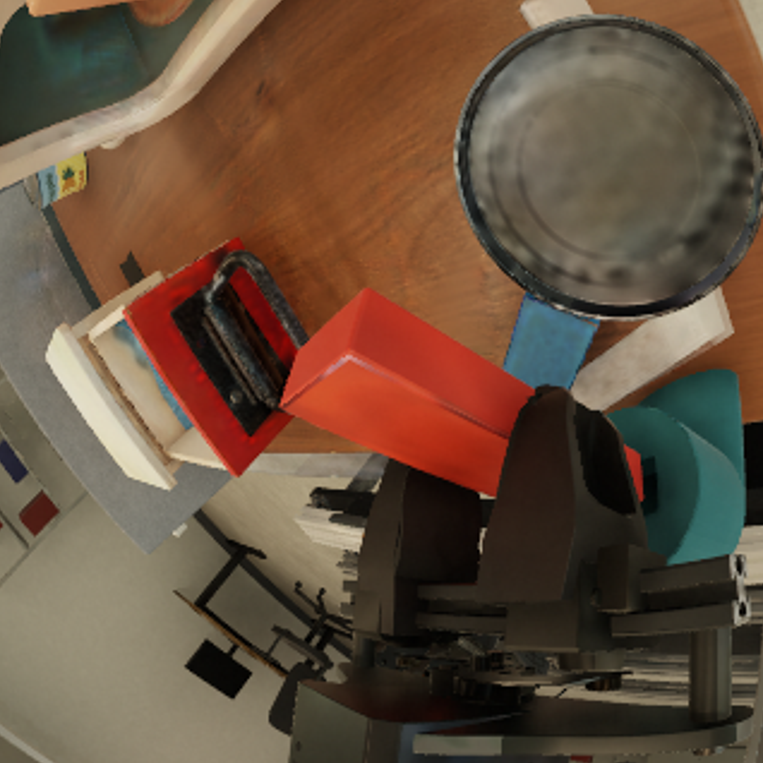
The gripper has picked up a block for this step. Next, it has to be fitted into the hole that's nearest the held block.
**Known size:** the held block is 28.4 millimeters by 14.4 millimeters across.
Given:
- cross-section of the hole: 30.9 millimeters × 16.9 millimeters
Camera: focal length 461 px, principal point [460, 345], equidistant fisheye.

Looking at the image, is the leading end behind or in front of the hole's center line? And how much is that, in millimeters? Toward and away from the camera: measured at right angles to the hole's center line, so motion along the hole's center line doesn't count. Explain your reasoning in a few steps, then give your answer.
Leading end at [599, 489], hole at [613, 495]
Gap along the axis ≈ 6.8 mm
Pushed straight in, it lands at [613, 494]
Its miss has a component of 0.2 px toward the viewer
Scale that way ≈ 2.54 px/mm
Offset = 0.2 / 2.54 = 0.1 mm
Answer: 0.1 mm in front
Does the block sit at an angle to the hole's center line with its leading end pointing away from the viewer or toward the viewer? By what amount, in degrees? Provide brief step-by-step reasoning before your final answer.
Leading end at [599, 489]
50 mm back along its center line: [473, 430]
If it were straight, that would be at [462, 430]
The difference has a component of 9.6 px toward the viewer
At about 2.34 px/mm, that's 9.6 / 2.34 = 4.1 mm
Its tail end leans asin(4.1 / 50) = 5° that way, so its leading end points away from the viewer
Answer: 5° away
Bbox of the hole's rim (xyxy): [572, 455, 658, 531]
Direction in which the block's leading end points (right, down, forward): [0.74, 0.45, 0.50]
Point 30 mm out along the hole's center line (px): [544, 467]
